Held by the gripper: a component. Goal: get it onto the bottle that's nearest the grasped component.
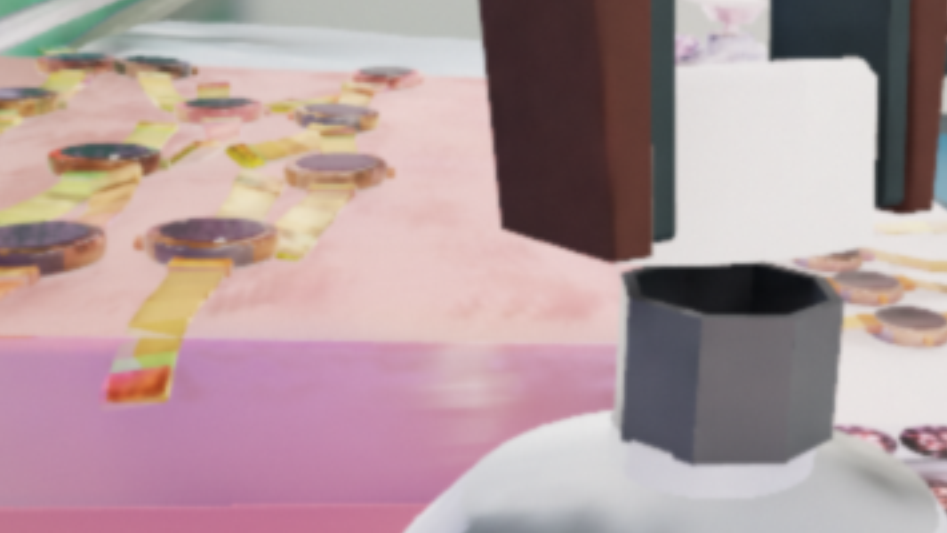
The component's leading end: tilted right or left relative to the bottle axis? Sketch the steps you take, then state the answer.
Leading end at [740, 247]
10 mm back along its center line: [734, 152]
If it were straight, that would be at [747, 153]
The difference has a component of 13.0 px left
At about 9.72 px/mm, that's 13.0 / 9.72 = 1.3 mm
Its top leans asin(1.3 / 10) = 7° that way, so its leading end points right
Answer: right

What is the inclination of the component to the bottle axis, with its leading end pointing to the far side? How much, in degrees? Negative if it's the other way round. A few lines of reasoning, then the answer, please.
Leading end at [740, 247]
10 mm back along its center line: [734, 152]
If it were straight, that would be at [747, 153]
The difference has a component of 2.4 px to the far side
At about 1.72 px/mm, that's 2.4 / 1.72 = 1.4 mm
Its top leans asin(1.4 / 10) = 8° that way, so its leading end points to the near side
Answer: -8

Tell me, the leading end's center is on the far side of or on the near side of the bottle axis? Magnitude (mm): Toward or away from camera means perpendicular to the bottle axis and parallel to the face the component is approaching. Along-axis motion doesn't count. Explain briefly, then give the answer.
Leading end at [740, 247], bottle at [731, 287]
Gap along the axis ≈ 3.5 mm
Pushed straight on, it lands at [738, 279]
Its miss has a component of 8.1 px to the far side
Scale that way ≈ 2.61 px/mm
Offset = 8.1 / 2.61 = 3.1 mm
Answer: 3.1 mm to the far side

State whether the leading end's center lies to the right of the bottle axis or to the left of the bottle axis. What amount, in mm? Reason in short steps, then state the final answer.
Leading end at [740, 247], bottle at [731, 287]
Gap along the axis ≈ 3.5 mm
Pushed straight on, it lands at [738, 279]
Its miss has a component of 6.5 px right
Scale that way ≈ 9.64 px/mm
Offset = 6.5 / 9.64 = 0.7 mm
Answer: 0.7 mm right

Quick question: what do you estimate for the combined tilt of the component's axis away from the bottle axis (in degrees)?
11
